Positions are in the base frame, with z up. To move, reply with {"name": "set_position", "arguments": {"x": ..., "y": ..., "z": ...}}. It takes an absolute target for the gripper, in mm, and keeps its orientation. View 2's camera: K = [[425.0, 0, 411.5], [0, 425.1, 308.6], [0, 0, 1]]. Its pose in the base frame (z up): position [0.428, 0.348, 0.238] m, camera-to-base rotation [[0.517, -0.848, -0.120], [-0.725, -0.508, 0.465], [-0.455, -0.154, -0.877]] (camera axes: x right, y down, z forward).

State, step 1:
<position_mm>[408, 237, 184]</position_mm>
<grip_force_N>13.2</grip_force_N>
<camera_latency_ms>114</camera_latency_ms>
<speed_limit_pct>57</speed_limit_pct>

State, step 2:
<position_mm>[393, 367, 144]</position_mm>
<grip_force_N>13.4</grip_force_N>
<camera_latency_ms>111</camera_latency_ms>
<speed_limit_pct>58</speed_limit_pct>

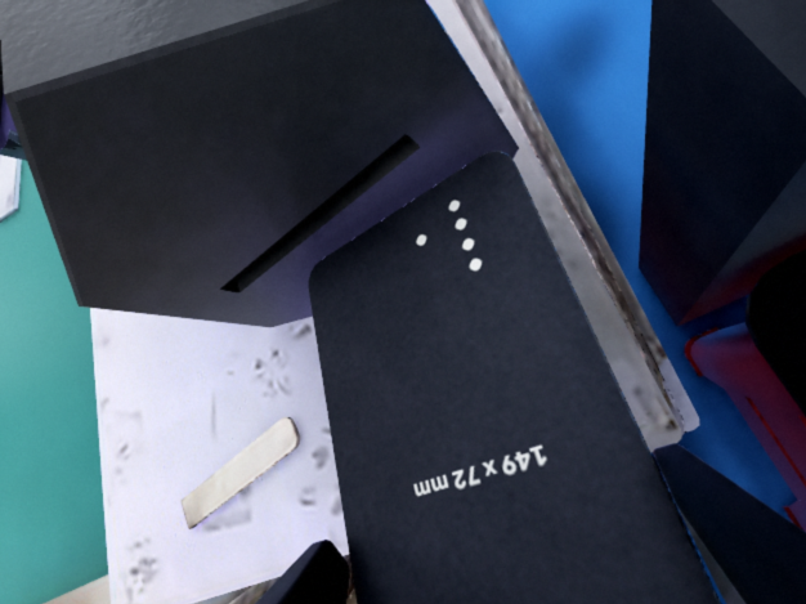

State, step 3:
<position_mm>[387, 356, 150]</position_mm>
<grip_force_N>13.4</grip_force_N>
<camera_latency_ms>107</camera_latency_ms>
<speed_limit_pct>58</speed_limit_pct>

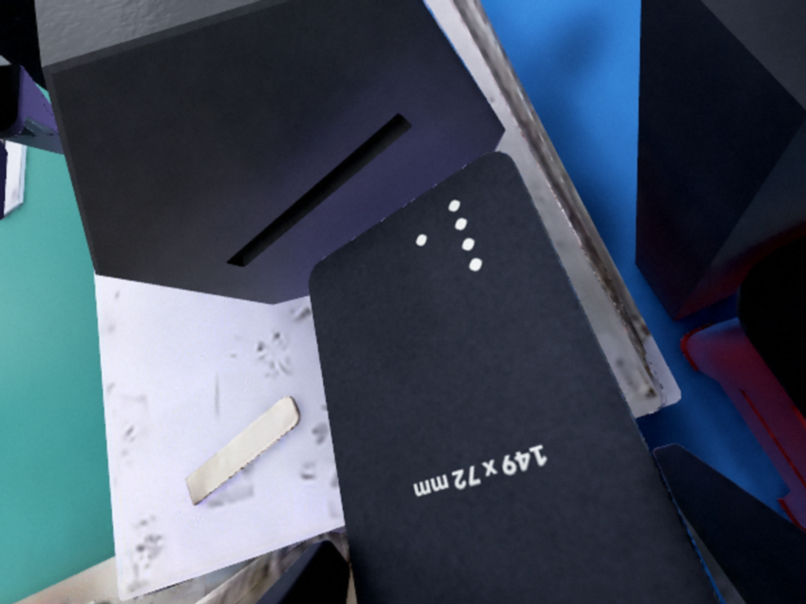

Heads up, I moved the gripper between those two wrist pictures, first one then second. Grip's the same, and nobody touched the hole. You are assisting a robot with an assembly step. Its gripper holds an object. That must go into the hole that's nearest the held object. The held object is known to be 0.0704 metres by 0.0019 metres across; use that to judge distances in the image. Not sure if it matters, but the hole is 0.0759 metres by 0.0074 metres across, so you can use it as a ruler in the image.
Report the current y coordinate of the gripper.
356

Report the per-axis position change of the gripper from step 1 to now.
[-21, 119, -34]
